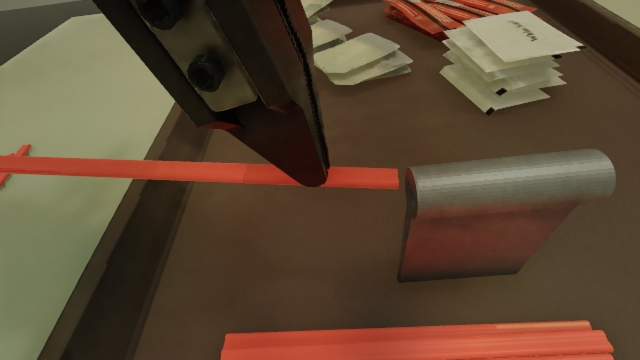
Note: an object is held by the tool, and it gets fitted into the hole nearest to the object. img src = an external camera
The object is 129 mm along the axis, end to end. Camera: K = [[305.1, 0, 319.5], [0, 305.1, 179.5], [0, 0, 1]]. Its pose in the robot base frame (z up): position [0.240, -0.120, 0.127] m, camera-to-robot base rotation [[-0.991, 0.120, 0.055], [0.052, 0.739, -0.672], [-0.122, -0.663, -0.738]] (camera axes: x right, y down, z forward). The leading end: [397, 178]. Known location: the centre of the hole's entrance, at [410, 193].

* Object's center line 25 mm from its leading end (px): [307, 175]
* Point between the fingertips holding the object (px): [321, 184]
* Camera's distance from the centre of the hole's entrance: 8.7 cm
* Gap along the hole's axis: 0.30 cm
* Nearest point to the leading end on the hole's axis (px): [399, 194]

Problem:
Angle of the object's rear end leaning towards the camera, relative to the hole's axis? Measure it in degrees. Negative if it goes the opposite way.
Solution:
-1.1

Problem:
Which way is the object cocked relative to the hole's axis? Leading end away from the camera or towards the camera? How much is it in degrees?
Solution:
1.1° towards

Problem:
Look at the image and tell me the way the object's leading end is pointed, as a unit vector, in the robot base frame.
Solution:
[-0.99, 0.15, -0.07]

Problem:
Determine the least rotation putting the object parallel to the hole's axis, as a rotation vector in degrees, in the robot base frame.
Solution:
[0, 4, 7]

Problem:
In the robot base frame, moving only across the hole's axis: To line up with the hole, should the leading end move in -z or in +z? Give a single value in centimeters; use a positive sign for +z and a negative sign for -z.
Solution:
-0.22
